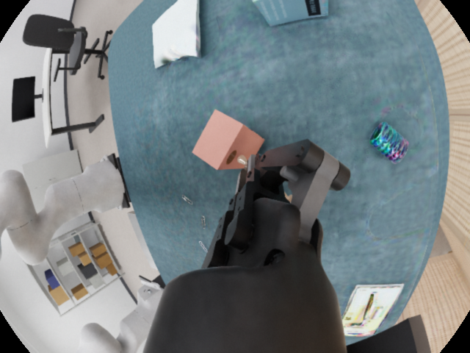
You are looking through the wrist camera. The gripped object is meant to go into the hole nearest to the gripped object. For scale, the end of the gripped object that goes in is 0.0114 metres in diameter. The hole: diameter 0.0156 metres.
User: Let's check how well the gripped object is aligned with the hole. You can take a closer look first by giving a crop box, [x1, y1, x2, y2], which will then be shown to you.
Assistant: [210, 100, 310, 200]
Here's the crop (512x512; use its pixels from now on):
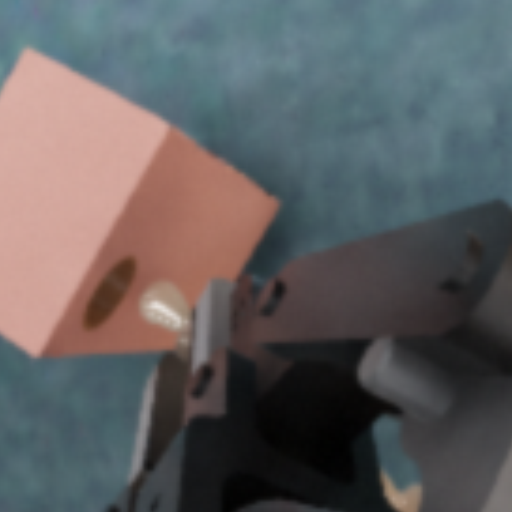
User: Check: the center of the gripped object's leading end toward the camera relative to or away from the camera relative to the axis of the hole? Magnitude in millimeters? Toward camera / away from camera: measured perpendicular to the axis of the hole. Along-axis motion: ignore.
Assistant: Unclear from this view: somewhere between 9.0 mm toward and 1.0 mm away. I'd look again from closer, or from another side.
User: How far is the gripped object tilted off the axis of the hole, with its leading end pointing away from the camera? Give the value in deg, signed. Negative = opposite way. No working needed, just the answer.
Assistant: 4
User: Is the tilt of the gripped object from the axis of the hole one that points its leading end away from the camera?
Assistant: Yes
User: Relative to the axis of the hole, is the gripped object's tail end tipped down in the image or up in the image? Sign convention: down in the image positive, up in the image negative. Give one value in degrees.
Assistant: 6
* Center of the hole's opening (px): (110, 293)
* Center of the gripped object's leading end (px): (149, 293)
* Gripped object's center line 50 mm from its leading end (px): (352, 461)
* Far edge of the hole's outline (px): (121, 300)
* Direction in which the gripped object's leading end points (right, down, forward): [-0.72, -0.62, 0.32]
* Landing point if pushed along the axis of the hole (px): (119, 274)
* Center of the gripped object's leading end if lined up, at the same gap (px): (139, 313)
